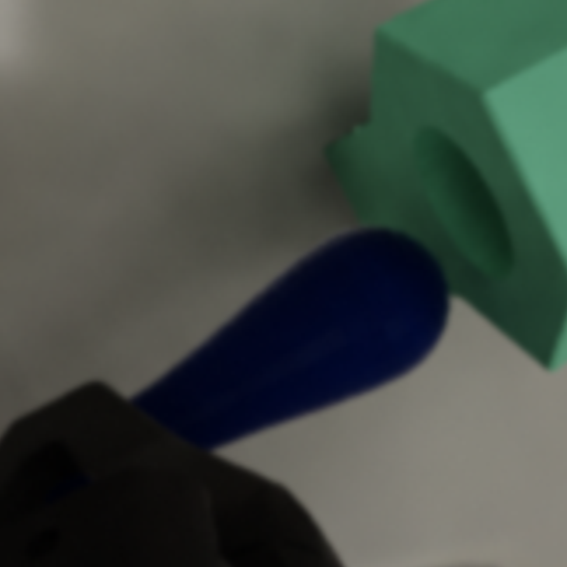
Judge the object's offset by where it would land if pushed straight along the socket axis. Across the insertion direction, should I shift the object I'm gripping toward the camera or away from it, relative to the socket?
I should shift it toward the camera.
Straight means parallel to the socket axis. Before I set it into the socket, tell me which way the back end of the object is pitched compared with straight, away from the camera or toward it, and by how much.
Away from the camera by 12.8°
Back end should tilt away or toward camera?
toward
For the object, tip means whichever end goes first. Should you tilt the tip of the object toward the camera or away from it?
away
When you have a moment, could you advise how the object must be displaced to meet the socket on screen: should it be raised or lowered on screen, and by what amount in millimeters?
Raised, 5.4 mm
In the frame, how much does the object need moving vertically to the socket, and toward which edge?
5.4 mm, toward the top edge
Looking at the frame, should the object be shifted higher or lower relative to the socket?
Higher
